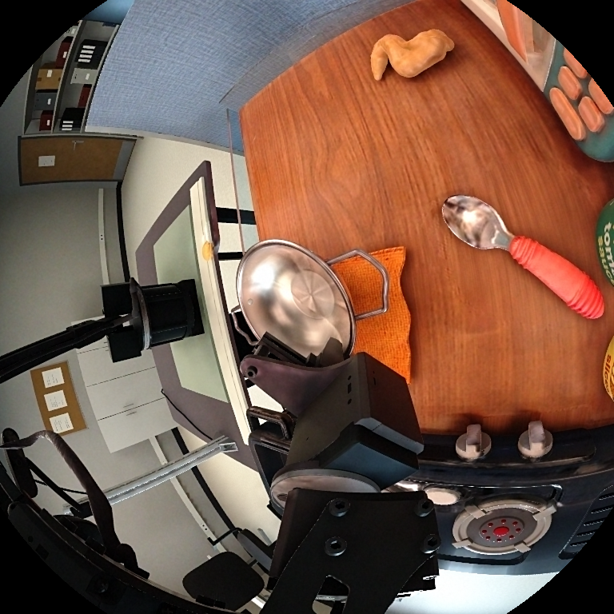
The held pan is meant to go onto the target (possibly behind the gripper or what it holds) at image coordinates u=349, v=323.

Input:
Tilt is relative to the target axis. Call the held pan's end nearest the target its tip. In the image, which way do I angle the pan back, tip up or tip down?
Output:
Tip down
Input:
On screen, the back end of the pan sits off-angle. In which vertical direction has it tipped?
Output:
Down
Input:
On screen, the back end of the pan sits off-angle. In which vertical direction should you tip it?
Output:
Up
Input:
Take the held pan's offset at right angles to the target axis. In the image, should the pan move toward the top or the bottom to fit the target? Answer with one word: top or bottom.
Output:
bottom
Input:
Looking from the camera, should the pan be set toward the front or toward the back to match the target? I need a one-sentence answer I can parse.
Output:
It should be set toward the front.
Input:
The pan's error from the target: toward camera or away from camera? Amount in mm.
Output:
Away from camera, 7.6 mm.
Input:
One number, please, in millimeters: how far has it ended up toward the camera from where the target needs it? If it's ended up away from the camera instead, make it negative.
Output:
-7.6 mm
